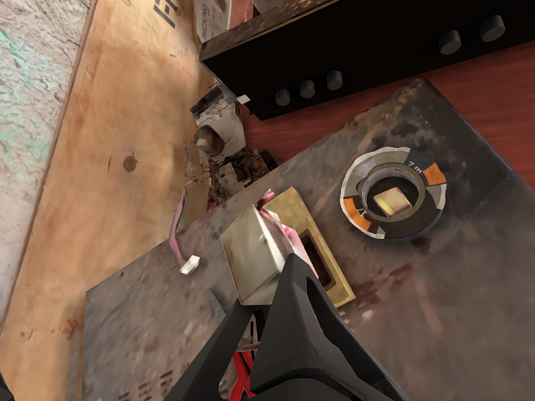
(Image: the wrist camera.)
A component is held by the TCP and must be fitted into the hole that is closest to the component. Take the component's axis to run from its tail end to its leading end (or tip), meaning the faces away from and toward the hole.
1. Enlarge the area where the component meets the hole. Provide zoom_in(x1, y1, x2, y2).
zoom_in(180, 200, 350, 370)
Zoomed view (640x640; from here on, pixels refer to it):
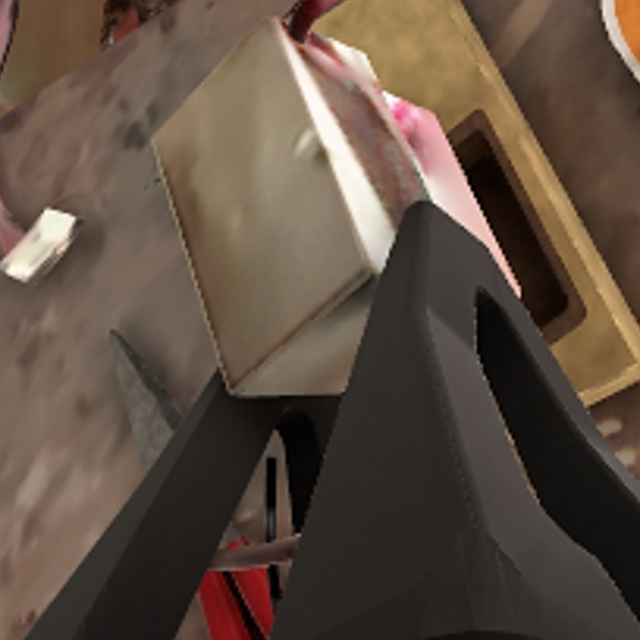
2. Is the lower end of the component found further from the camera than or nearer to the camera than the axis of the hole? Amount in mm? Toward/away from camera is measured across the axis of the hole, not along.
further, 0.4 mm
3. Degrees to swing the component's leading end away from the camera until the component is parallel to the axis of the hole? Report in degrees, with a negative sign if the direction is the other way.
6
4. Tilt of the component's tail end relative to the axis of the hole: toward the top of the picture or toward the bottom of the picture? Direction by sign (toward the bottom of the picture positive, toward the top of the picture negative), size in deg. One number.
5
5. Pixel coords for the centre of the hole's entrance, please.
[474, 249]
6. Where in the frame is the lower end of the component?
[431, 236]
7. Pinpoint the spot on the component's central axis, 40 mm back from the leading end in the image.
[284, 215]
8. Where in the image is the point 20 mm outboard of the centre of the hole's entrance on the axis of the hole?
[431, 234]
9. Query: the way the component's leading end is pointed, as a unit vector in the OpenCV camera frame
[0.59, 0.24, 0.77]
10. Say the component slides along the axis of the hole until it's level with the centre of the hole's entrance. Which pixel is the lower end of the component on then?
[472, 250]
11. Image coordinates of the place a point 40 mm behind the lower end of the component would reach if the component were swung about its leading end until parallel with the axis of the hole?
[316, 198]
